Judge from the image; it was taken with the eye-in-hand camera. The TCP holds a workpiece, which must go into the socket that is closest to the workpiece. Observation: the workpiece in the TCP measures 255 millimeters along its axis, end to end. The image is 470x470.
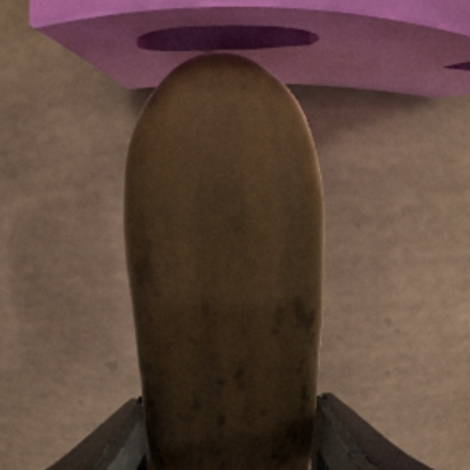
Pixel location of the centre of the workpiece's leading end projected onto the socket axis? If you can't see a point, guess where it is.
(227, 51)

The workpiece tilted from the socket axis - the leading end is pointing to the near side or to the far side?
Far side

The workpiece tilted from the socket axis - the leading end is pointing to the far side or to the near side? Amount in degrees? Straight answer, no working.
Far side, 3 degrees

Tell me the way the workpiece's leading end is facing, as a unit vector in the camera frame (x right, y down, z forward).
[-0.04, -0.93, -0.36]

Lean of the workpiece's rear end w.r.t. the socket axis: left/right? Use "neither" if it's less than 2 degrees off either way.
neither

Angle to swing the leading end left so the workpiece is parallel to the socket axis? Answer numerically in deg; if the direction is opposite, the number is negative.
0

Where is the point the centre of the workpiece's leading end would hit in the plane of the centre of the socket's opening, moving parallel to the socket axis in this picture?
(216, 41)

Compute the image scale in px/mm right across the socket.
5.6

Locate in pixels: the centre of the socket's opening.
(227, 39)

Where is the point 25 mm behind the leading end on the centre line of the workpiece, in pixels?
(223, 183)

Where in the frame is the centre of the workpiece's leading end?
(217, 53)

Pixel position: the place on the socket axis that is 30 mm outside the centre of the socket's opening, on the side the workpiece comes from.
(232, 197)

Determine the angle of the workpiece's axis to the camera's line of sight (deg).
75 degrees

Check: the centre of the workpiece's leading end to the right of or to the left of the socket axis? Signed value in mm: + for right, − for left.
-1.9

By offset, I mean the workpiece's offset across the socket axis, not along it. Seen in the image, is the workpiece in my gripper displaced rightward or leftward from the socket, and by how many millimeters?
Leftward, 1.9 mm

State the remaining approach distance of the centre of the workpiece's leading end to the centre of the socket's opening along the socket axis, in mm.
2.4 mm

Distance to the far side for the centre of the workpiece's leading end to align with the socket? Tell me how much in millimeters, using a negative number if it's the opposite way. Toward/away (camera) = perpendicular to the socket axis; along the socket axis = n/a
-1.8

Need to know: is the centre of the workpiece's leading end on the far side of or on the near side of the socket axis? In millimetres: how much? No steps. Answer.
Far side, 1.8 mm
